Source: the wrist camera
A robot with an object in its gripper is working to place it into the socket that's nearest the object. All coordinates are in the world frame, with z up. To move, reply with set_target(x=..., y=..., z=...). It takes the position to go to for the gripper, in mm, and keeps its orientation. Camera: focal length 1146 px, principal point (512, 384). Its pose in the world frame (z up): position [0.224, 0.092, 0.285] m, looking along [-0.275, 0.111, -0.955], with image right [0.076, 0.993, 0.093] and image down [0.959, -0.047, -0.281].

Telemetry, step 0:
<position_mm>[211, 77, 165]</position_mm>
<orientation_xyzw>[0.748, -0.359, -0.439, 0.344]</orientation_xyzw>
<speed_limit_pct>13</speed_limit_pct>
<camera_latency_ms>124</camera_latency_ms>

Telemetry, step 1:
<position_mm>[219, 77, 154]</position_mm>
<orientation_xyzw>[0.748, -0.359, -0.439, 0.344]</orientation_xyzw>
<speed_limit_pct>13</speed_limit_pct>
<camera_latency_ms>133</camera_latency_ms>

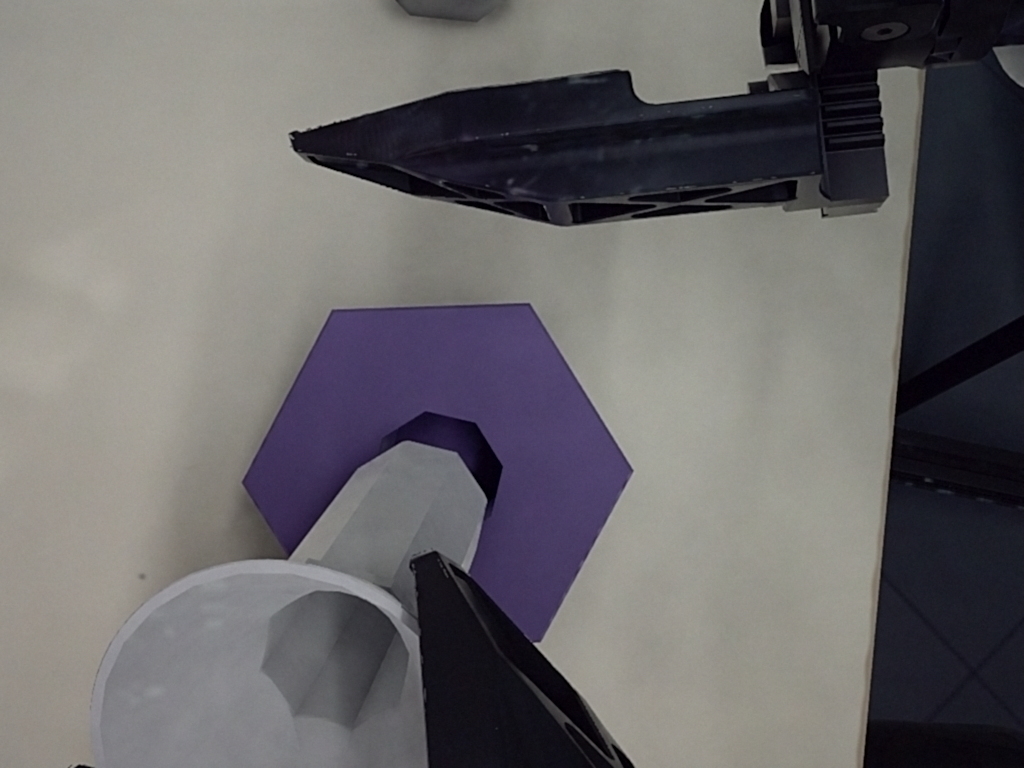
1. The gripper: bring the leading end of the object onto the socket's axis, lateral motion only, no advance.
set_target(x=217, y=78, z=155)
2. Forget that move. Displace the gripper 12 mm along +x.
set_target(x=231, y=77, z=154)
